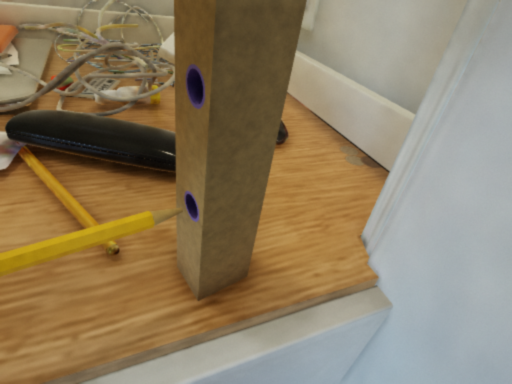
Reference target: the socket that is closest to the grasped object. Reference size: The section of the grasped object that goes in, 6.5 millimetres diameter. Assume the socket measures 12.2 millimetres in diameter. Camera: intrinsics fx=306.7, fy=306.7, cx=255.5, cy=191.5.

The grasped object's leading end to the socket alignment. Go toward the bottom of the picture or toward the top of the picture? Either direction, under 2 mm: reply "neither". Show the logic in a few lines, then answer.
Leading end at (182, 209), socket at (191, 206)
Gap along the axis ≈ 3.9 mm
Pushed straight in, it lands at (189, 207)
Its miss has a component of 0.4 px toward the bottom of the picture
Scale that way ≈ 2.13 px/mm
Offset = 0.4 / 2.13 = 0.2 mm
Answer: neither

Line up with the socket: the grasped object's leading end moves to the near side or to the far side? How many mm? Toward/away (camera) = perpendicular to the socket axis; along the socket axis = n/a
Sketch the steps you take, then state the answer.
Leading end at (182, 209), socket at (191, 206)
Gap along the axis ≈ 3.9 mm
Pushed straight in, it lands at (189, 207)
Its miss has a component of 1.9 px to the far side
Scale that way ≈ 0.75 px/mm
Offset = 1.9 / 0.75 = 2.5 mm
Answer: near side, 2.5 mm

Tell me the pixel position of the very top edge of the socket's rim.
(187, 193)

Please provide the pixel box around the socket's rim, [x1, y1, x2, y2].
[185, 193, 197, 218]

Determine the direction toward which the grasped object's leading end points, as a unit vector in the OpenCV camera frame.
[0.79, -0.25, 0.56]

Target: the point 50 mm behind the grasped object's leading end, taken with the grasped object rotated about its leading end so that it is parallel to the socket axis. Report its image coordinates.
(59, 248)
